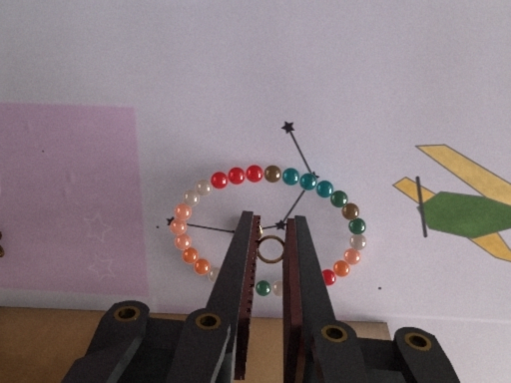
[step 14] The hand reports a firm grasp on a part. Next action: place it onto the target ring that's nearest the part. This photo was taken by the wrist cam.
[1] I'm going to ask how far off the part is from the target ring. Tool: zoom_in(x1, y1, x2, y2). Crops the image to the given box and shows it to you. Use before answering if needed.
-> zoom_in(220, 170, 350, 300)
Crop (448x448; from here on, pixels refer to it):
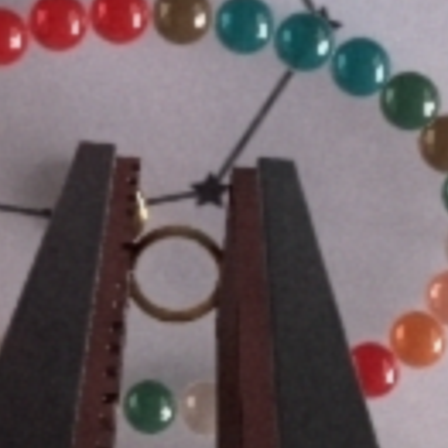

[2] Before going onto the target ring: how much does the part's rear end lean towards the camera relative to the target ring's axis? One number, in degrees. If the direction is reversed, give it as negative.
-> 3

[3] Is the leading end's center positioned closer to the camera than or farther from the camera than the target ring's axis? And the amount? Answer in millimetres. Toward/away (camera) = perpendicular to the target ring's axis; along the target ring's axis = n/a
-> closer, 3 mm

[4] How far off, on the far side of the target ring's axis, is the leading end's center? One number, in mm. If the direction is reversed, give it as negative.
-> -3
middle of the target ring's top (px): (101, 217)
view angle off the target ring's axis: 27°
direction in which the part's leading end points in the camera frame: [0.05, -0.30, 0.95]
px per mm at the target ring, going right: 7.5
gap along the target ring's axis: 17 mm
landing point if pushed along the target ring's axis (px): (177, 208)
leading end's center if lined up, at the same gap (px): (90, 280)
